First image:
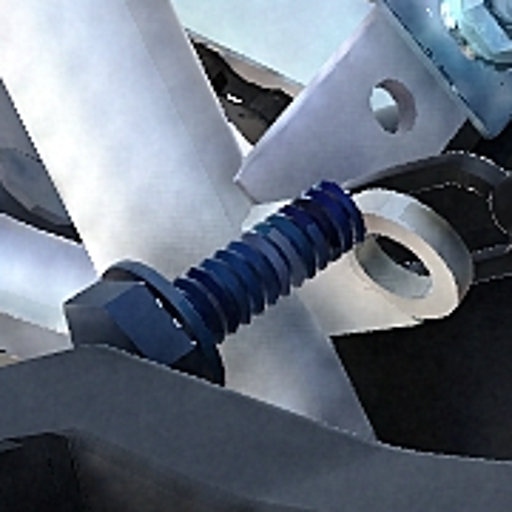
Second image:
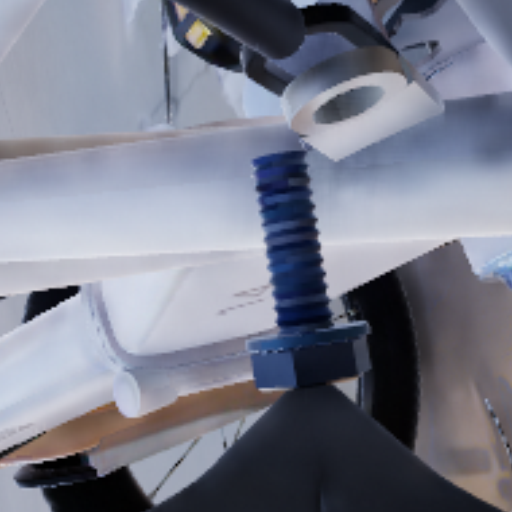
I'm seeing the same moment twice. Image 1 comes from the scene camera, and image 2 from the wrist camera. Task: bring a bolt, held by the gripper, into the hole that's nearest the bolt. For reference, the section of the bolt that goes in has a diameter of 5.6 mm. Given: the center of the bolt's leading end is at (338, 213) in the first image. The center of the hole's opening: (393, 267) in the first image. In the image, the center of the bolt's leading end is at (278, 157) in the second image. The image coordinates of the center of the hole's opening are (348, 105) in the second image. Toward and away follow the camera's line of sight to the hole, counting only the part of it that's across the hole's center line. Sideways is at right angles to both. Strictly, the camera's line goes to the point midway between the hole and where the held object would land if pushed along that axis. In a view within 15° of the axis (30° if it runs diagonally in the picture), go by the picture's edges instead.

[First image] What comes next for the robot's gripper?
Tilt the bolt's rear end 14° right, pivoting on its leading end. Move the bolt 6 mm right and 6 mm away from the camera. Then push it straight in.
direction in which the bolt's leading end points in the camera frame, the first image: [0.63, -0.53, 0.57]
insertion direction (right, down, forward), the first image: [0.44, -0.70, 0.56]
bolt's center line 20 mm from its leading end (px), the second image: (311, 361)
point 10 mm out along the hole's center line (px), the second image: (383, 198)
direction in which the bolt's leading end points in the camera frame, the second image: [-0.15, -0.99, 0.06]
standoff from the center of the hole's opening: 3 mm
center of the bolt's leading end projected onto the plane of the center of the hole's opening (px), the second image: (270, 133)
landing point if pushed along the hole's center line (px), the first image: (356, 191)
